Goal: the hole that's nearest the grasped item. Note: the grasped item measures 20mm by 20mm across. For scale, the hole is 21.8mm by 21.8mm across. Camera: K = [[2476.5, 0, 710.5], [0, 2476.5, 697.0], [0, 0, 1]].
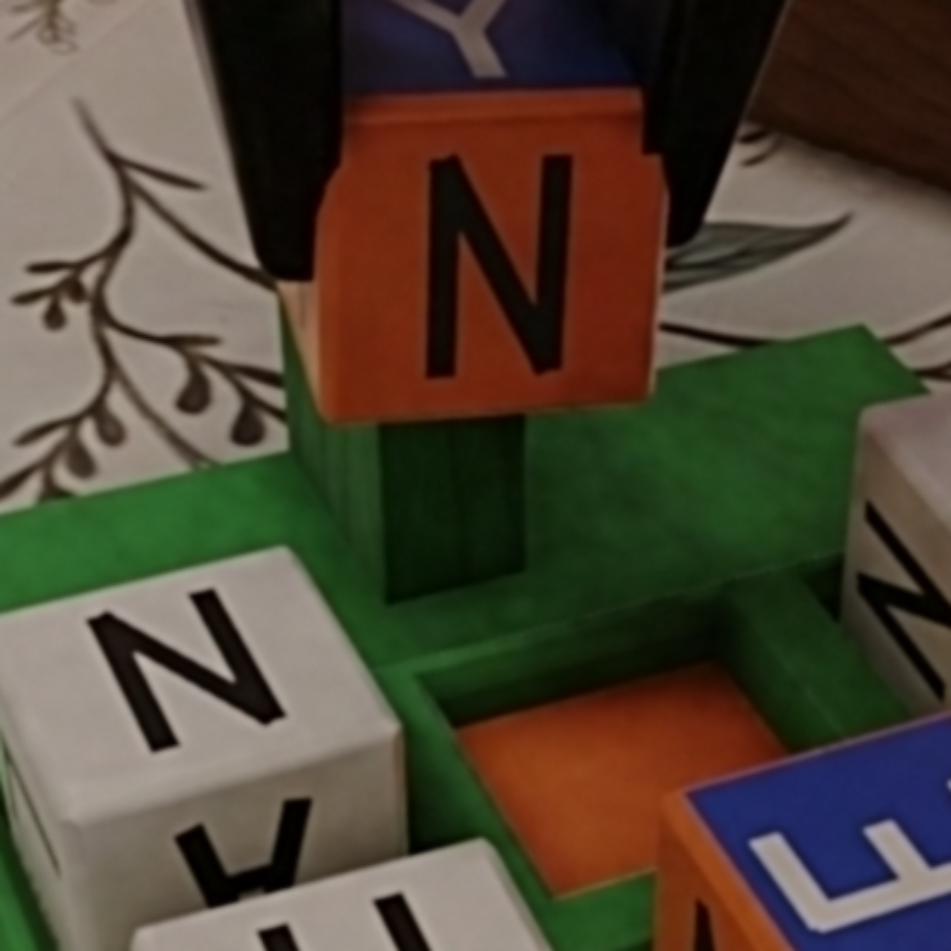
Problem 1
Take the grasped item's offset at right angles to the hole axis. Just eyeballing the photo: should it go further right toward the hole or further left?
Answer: It should go further right.
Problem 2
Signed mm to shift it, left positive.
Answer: -12.1 mm
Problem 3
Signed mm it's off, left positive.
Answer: 12.1 mm
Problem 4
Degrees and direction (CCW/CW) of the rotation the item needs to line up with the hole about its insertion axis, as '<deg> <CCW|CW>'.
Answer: 10.1 CCW
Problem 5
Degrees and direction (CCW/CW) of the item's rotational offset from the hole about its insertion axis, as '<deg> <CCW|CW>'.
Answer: 10.1 CW
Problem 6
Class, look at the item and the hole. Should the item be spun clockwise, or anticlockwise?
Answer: anticlockwise
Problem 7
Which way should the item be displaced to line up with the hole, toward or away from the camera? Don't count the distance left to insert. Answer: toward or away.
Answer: toward
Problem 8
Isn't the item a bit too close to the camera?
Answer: No
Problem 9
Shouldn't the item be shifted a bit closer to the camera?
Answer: Yes
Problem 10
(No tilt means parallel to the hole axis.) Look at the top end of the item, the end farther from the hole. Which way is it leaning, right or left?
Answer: Right
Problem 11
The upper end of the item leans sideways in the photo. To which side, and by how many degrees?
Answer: Right, 2.4°
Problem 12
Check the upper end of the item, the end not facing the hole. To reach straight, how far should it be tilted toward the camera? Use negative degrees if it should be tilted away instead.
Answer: 3.4°
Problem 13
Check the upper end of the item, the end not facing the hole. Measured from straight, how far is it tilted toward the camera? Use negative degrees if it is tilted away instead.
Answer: -3.4°
